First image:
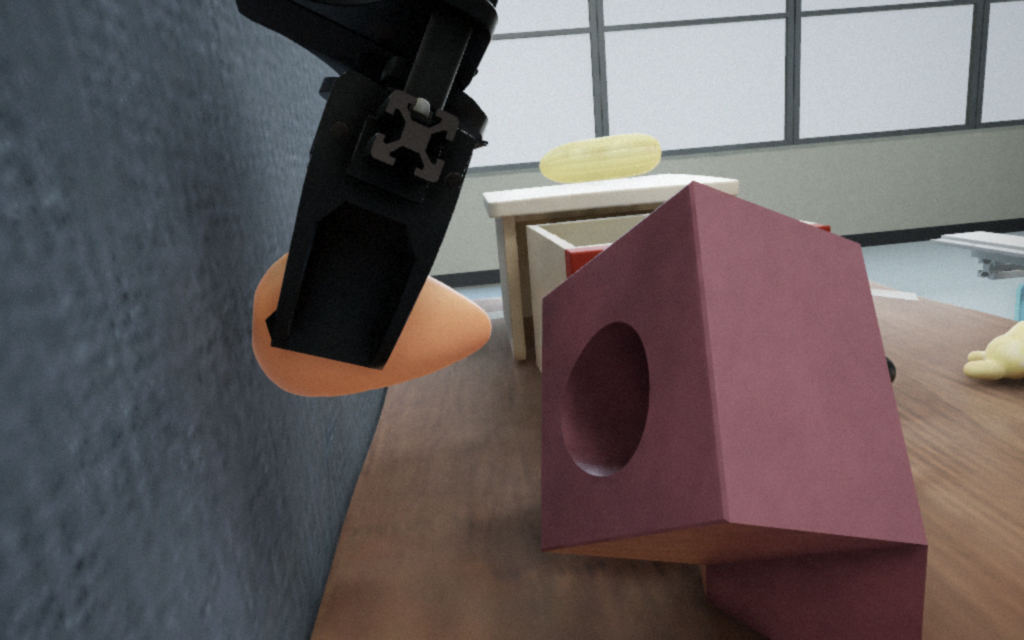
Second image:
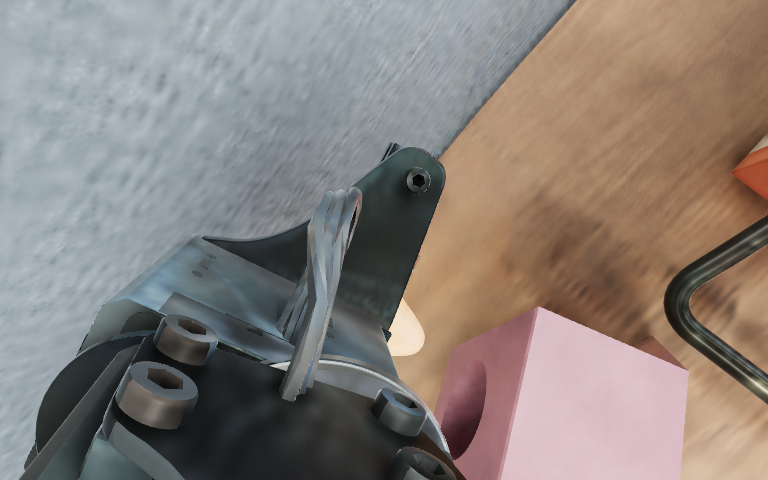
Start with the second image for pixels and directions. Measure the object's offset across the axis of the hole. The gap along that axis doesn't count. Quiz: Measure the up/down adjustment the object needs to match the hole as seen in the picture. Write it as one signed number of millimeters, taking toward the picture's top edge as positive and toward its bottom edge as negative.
-14.2 mm
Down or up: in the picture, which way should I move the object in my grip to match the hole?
down
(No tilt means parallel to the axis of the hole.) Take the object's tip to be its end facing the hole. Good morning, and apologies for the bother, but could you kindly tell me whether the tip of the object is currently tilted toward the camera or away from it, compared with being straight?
Toward
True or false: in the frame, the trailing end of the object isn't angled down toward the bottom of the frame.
True
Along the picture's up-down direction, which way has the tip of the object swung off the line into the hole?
Downward
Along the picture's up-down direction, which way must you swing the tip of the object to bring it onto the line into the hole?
Upward
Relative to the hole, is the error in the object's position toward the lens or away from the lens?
Toward the lens
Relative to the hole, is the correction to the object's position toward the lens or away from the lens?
Away from the lens
